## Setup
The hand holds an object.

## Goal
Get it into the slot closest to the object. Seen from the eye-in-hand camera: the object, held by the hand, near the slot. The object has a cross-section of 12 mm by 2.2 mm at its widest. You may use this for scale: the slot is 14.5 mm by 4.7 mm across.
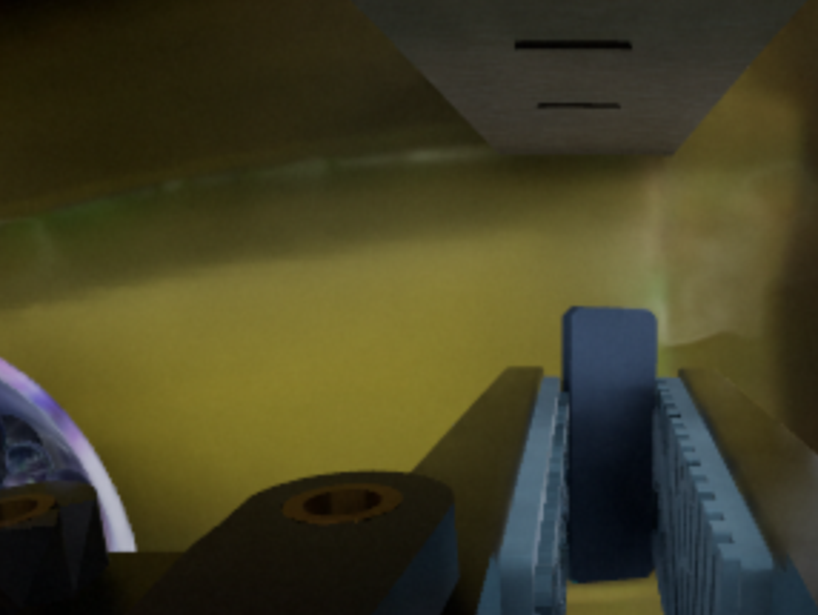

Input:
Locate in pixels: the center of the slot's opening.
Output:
[573, 45]
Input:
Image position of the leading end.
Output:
[611, 306]
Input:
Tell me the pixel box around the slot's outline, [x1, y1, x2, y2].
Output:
[514, 40, 632, 49]
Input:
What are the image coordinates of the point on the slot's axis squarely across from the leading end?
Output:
[570, 306]
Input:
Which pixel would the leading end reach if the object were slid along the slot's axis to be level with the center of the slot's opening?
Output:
[615, 45]
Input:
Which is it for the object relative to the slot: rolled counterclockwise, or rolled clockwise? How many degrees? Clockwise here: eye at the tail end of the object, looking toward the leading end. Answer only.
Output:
Clockwise, 21°
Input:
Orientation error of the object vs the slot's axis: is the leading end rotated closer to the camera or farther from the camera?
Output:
Farther
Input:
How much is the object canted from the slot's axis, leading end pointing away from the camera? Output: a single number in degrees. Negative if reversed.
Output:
7
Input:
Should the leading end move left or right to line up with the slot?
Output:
Left
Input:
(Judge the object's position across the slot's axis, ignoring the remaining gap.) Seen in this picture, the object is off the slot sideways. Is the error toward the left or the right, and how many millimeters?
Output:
Toward the right, 5 mm
